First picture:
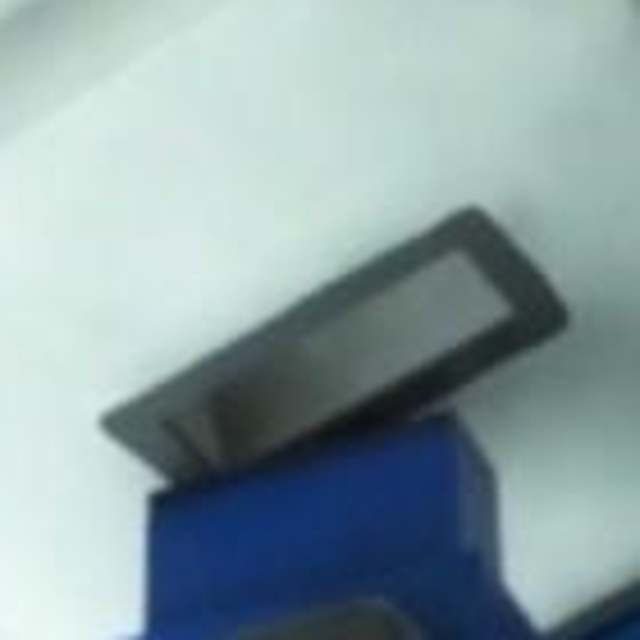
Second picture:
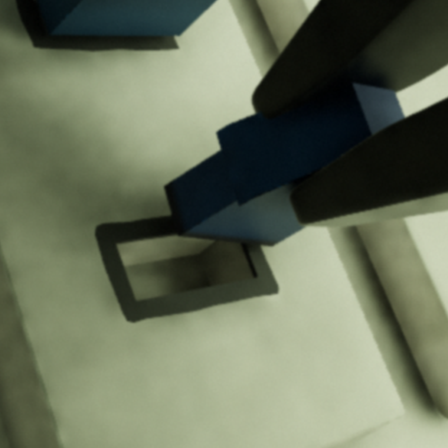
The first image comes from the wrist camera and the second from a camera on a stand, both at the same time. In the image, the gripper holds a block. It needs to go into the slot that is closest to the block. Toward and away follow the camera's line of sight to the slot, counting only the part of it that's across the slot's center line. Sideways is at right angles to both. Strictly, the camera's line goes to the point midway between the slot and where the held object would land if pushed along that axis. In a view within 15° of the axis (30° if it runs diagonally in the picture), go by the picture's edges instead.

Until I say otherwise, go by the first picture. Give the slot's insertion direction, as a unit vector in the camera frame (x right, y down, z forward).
[-0.22, -0.74, 0.63]

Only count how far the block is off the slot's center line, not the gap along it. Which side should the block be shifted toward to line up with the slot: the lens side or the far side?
the lens side

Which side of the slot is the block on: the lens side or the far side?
the far side

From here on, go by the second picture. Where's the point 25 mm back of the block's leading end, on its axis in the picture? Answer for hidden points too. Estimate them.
[380, 120]

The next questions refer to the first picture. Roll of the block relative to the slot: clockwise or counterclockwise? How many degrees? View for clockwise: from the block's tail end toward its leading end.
clockwise, 6 degrees

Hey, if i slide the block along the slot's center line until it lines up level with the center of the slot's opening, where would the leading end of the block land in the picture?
[309, 439]

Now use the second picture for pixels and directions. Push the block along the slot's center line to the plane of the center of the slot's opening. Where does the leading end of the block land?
[205, 229]

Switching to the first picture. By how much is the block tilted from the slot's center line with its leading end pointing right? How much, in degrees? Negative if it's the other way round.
12

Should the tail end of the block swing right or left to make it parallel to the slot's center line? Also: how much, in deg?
right, 12 degrees

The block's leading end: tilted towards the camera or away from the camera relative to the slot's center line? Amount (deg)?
towards, 3 degrees

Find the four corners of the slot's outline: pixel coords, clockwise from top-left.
[155, 420], [460, 245], [524, 320], [228, 487]

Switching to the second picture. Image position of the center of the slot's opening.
[189, 260]

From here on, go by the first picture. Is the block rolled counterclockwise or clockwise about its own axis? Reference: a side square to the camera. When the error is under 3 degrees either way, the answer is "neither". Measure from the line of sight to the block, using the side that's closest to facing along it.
counterclockwise

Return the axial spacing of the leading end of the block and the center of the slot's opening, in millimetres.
3 mm

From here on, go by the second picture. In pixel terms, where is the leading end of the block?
[220, 217]

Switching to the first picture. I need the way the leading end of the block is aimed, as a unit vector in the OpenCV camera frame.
[-0.03, -0.81, 0.58]

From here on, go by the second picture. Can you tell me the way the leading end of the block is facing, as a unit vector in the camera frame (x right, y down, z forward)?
[-0.77, 0.51, 0.39]

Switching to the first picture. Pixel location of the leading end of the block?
[321, 482]

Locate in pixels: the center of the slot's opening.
[340, 370]

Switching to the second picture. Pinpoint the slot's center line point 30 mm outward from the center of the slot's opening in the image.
[348, 137]

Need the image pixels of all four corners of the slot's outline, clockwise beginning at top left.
[114, 241], [237, 223], [259, 278], [135, 301]

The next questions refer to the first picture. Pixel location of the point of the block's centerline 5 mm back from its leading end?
[322, 558]

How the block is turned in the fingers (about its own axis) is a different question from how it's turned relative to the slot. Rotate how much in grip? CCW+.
+5°
